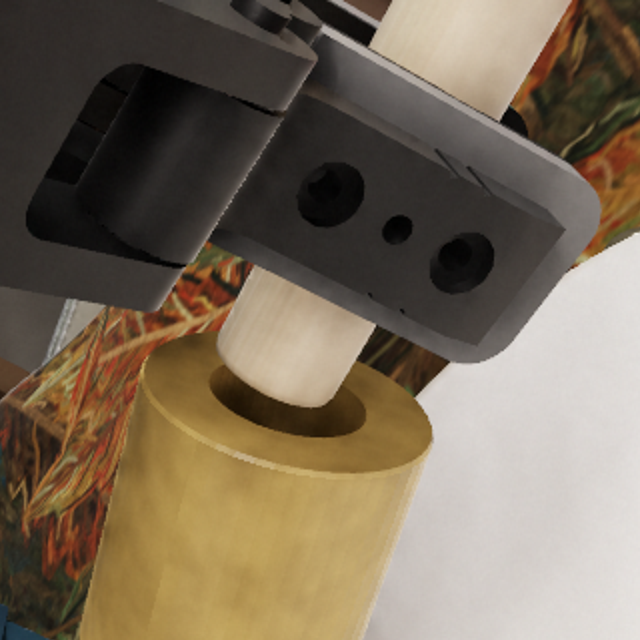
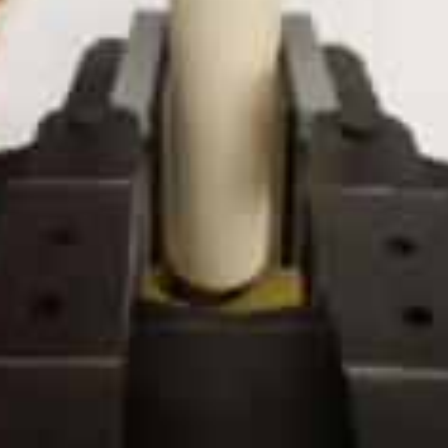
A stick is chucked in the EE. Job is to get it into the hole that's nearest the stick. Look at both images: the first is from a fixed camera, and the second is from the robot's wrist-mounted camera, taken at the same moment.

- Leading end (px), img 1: [269, 375]
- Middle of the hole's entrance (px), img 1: [287, 397]
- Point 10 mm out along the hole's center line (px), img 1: [310, 319]
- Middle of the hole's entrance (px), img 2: [204, 253]
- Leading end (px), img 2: [216, 259]
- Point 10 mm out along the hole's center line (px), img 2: [204, 212]
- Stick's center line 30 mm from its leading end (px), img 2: [222, 88]
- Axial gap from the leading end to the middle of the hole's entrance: 3.5 mm
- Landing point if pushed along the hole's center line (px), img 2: [216, 273]
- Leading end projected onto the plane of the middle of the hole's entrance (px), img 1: [262, 402]
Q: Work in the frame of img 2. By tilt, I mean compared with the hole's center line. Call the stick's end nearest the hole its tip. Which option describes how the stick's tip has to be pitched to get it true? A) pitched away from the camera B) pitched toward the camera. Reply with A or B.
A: A
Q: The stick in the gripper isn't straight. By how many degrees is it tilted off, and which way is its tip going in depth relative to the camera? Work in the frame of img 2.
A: 13°, tip toward the camera
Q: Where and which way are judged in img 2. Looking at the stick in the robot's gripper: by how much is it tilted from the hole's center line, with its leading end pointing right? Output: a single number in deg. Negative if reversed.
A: -1
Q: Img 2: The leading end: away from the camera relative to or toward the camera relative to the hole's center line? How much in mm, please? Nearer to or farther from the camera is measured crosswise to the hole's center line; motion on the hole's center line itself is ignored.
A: Toward, 3.6 mm
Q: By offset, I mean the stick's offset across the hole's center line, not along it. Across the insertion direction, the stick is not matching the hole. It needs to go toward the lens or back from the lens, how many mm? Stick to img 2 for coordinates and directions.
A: Back from the lens, 3.6 mm.
